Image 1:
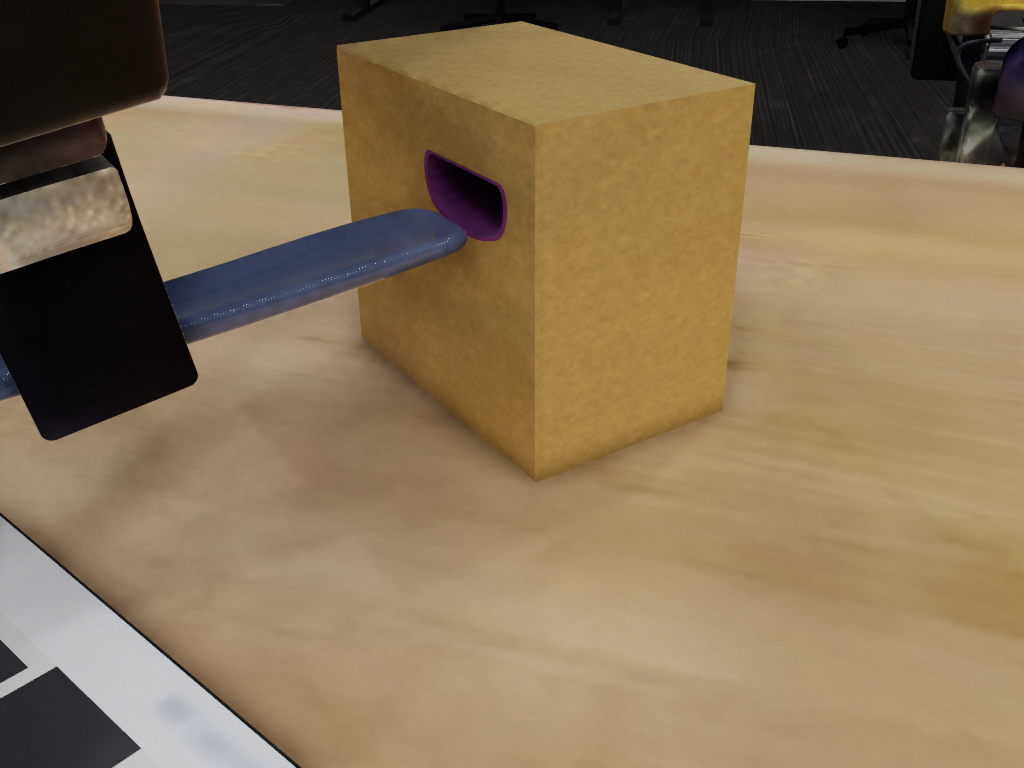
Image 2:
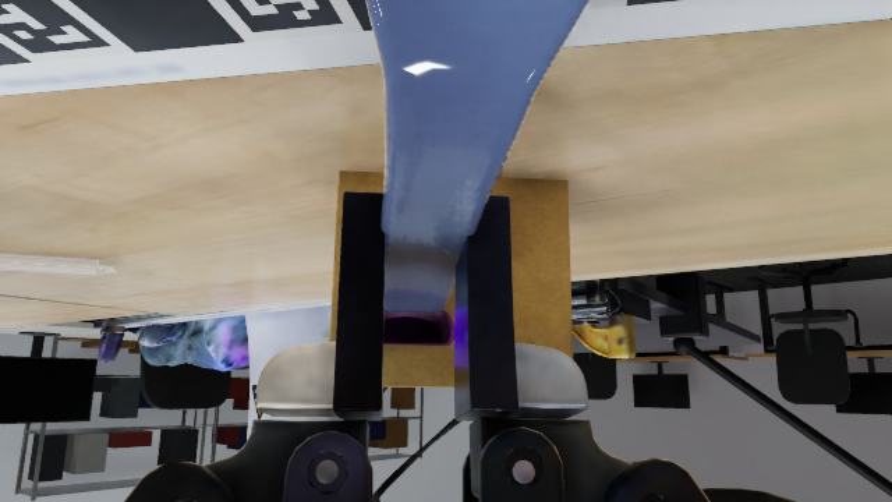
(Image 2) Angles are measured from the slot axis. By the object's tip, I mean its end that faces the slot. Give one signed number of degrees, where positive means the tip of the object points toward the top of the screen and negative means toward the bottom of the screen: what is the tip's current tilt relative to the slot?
-5
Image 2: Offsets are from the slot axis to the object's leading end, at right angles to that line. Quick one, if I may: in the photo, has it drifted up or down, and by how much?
Up, 4.1 mm
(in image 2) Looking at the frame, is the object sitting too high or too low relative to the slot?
Too high
